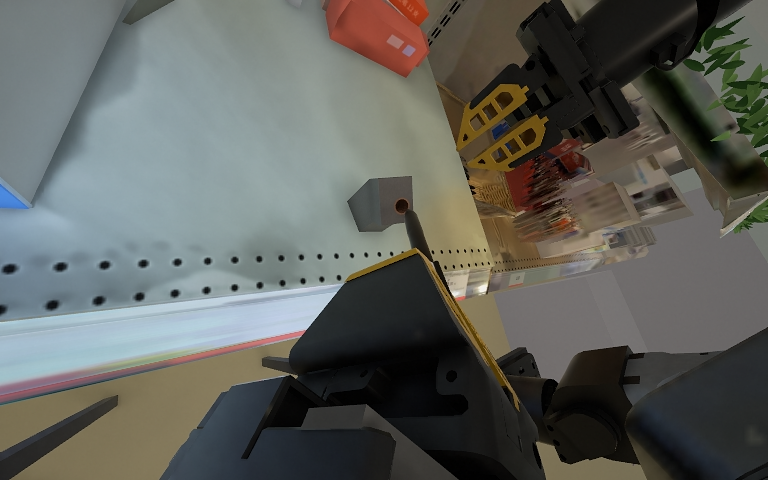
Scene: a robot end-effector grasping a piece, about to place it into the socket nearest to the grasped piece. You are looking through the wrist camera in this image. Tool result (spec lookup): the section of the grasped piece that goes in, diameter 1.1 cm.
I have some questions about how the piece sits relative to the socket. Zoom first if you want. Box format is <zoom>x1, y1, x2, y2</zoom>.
<zoom>370, 160, 470, 260</zoom>
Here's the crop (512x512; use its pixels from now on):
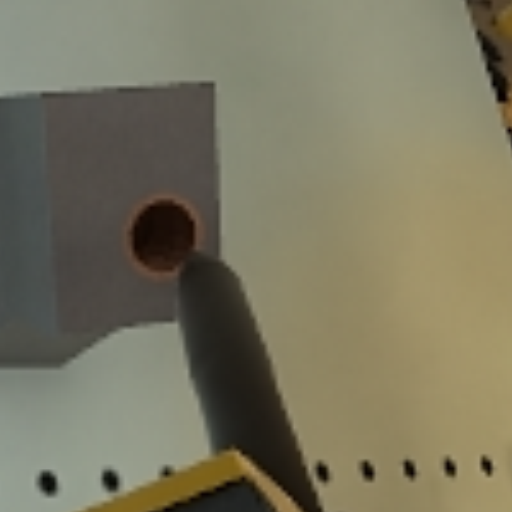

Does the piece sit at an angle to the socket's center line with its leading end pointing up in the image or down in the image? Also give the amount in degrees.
up, 17 degrees

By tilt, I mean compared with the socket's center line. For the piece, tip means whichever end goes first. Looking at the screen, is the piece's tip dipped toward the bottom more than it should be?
No

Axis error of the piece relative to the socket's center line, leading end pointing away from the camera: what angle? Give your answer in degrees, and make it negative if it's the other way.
14

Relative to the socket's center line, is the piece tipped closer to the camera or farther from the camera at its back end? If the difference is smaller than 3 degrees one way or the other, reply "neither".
closer
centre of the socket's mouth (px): (163,236)
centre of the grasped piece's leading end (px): (197,258)
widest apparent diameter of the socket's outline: 72 px
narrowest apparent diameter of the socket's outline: 64 px
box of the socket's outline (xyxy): [130, 200, 196, 271]
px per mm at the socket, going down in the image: 5.5
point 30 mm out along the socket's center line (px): (235,252)
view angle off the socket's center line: 24 degrees
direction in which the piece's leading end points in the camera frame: [-0.02, -0.44, 0.90]
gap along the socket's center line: 18.8 mm
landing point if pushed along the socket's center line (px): (155,247)
